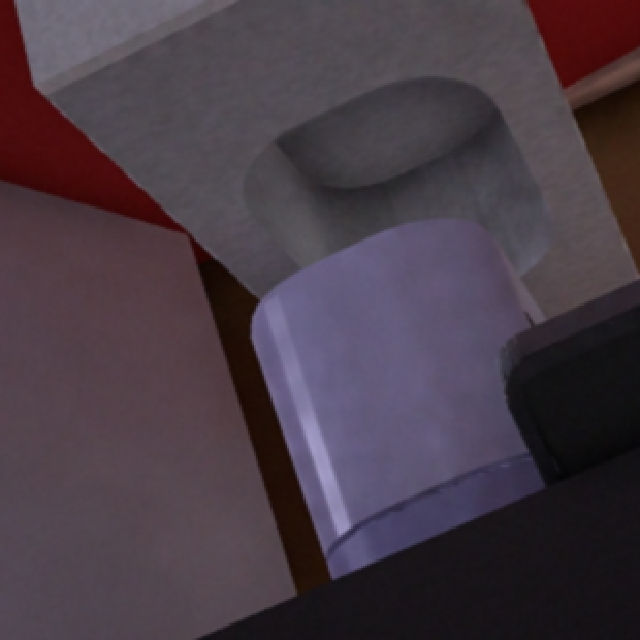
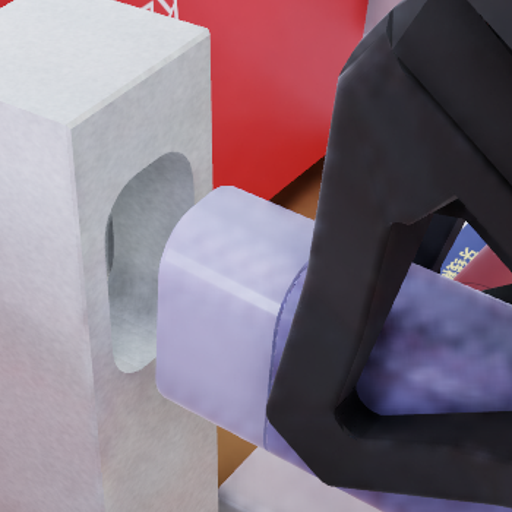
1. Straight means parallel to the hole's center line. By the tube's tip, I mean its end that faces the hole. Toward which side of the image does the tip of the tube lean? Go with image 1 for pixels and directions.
Left

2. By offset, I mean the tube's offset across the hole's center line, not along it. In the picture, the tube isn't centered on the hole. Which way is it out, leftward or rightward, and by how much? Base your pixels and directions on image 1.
Leftward, 3 mm

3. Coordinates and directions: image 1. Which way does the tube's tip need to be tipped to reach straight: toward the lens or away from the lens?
Away from the lens, by 4.0°.

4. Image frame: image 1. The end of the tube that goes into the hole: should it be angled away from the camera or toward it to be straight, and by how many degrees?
Away from the camera, 4.0°
